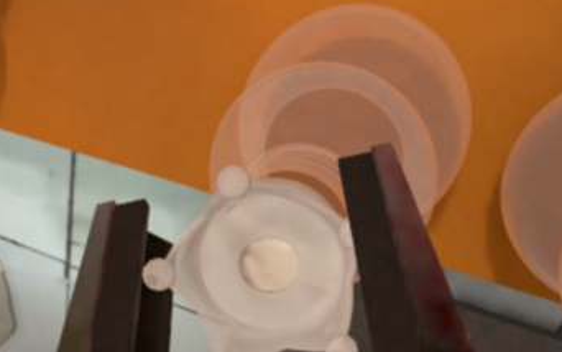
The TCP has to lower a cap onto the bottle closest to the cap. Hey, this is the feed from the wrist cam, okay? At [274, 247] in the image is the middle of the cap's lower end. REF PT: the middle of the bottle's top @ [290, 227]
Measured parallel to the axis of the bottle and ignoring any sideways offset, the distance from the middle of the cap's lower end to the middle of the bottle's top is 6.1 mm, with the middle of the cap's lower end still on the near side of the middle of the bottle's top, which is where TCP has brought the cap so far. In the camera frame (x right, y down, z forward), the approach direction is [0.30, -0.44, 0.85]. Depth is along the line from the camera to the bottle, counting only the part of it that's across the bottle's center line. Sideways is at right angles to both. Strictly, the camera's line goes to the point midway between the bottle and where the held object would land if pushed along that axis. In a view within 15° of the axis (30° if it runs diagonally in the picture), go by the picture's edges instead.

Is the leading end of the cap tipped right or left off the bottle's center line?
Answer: Left
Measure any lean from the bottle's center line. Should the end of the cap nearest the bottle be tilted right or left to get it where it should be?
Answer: right
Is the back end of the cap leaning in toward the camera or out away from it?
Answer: toward
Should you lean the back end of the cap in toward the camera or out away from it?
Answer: away
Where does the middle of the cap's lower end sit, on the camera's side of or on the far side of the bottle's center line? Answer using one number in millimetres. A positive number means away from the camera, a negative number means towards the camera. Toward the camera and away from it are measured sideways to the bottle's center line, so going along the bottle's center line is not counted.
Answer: 4.6
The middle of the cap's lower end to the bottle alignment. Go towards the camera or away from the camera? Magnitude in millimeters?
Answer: Towards, 4.6 mm
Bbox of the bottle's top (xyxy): [229, 164, 355, 283]
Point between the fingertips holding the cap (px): [249, 202]
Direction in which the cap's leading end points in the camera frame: [0.13, -0.29, 0.95]
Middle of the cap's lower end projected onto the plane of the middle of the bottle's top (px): [280, 238]
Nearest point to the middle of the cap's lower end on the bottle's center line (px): [284, 236]
